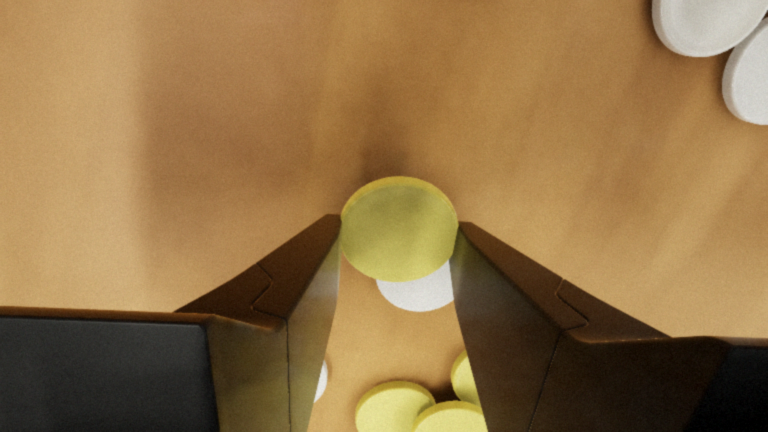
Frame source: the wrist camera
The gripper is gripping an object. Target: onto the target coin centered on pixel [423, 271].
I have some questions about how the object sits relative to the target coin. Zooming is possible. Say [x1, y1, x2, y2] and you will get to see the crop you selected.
[180, 0, 600, 420]
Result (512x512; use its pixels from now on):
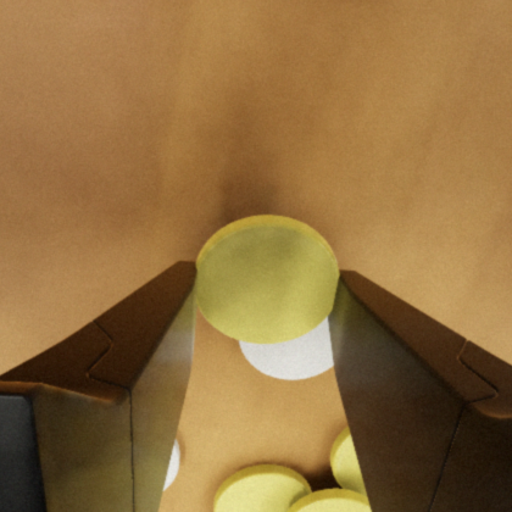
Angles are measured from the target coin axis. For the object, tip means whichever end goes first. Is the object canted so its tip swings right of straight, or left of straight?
Right
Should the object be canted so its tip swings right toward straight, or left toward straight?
Left
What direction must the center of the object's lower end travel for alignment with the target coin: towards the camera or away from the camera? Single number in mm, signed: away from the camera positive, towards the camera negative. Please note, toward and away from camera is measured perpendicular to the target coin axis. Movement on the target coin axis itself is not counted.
+23.0
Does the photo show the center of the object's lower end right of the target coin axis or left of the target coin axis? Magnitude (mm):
left, 3.3 mm
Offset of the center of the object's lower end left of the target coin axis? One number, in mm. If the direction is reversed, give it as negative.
+3.3
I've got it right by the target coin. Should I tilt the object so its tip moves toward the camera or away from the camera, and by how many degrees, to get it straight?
Tip away from the camera, 7°
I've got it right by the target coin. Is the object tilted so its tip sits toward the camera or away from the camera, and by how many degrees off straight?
Tip toward the camera, 7°
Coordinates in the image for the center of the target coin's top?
(297, 331)
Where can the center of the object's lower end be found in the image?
(265, 278)
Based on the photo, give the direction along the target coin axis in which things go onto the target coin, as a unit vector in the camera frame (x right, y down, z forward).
[-0.08, -0.40, 0.91]
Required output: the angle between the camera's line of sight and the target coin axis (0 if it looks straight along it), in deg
32 deg
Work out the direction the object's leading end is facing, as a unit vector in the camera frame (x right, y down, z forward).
[-0.01, -0.53, 0.85]
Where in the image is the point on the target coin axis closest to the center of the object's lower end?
(307, 365)
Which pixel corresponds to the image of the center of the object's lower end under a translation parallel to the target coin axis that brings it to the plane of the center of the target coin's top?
(258, 250)
